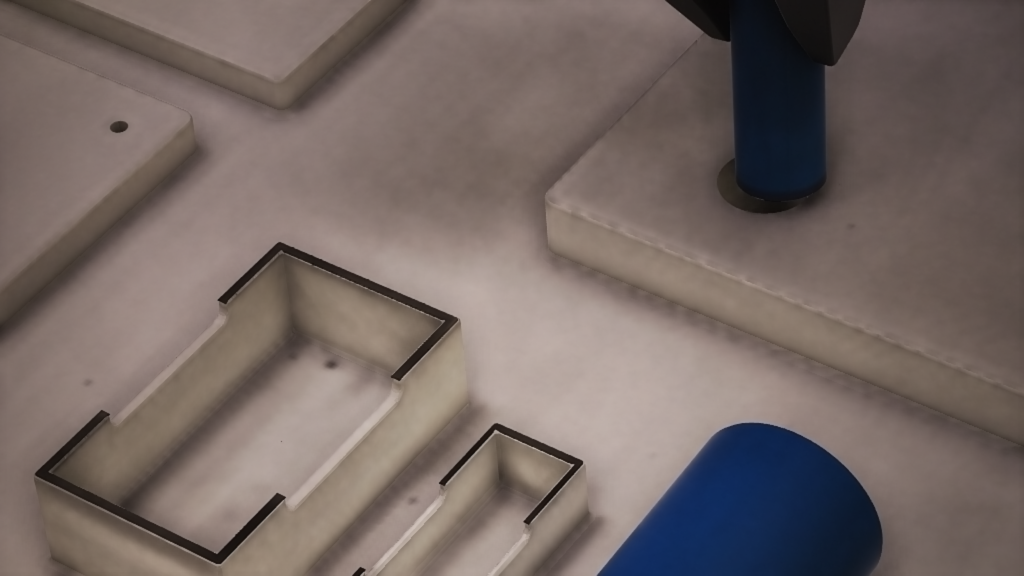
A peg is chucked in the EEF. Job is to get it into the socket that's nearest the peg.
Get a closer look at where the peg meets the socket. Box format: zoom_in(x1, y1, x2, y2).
zoom_in(600, 0, 940, 340)
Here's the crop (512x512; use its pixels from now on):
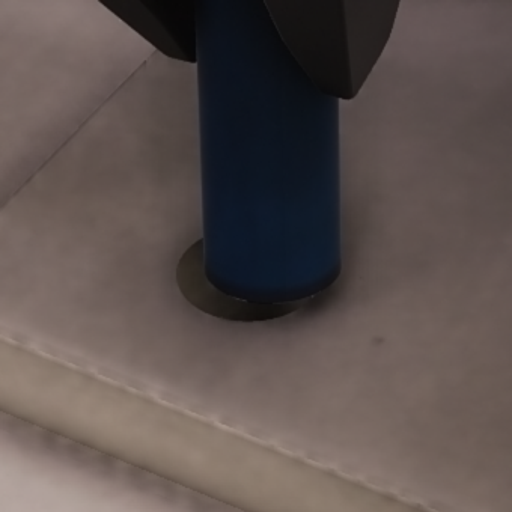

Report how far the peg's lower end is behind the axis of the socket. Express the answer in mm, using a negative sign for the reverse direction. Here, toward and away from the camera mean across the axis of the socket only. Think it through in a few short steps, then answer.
Leading end at (272, 269), socket at (249, 272)
Gap along the axis ≈ 2.1 mm
Pushed straight in, it lands at (273, 282)
Its miss has a component of 9.8 px toward the viewer
Scale that way ≈ 5.6 px/mm
Offset = 9.8 / 5.6 = 1.8 mm
Final answer: -1.8

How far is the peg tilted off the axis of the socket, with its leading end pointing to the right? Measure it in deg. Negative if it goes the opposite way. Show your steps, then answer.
Leading end at (272, 269)
30 mm back along its center line: (267, 45)
If it were straight, that would be at (271, 66)
The difference has a component of 4.0 px to the left
At about 8.9 px/mm, that's 4.0 / 8.9 = 0.4 mm
Its tail end leans asin(0.4 / 30) = 1° that way, so its leading end points to the right
Final answer: 1

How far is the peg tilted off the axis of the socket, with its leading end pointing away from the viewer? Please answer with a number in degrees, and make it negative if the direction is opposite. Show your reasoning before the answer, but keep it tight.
If it were straight, the peg would be seen about 49° from end-on
It's seen about 57° from end-on
Its tail end leans 57 - 49 = 8° away from the viewer, so its leading end points toward the viewer
Final answer: -8
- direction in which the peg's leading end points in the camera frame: [0.07, 0.82, 0.56]
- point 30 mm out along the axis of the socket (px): (246, 71)
